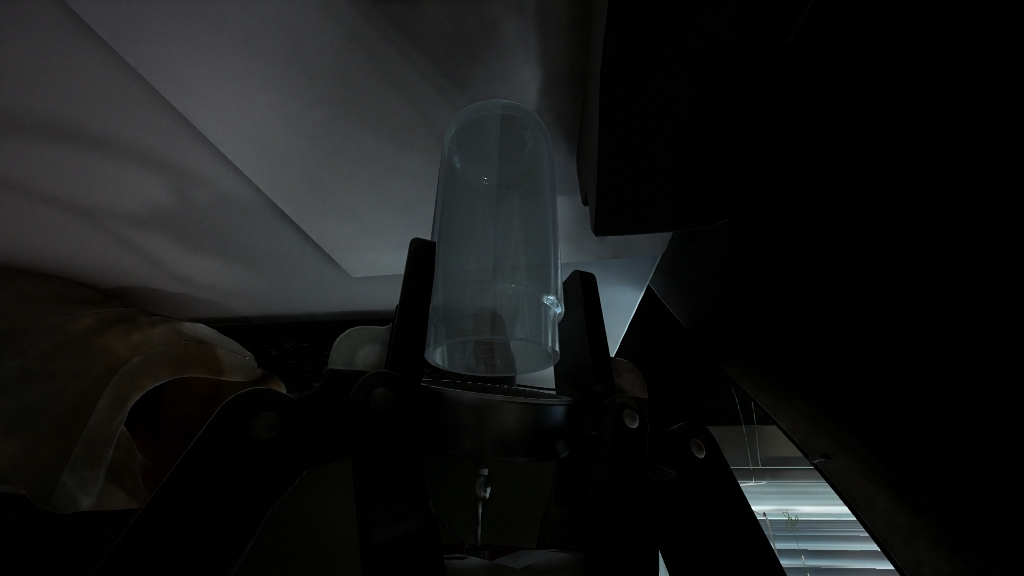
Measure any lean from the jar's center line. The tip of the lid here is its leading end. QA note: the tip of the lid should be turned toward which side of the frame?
Left
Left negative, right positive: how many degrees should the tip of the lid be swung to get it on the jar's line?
-6°
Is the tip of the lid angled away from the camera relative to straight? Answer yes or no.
no
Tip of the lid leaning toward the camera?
Yes
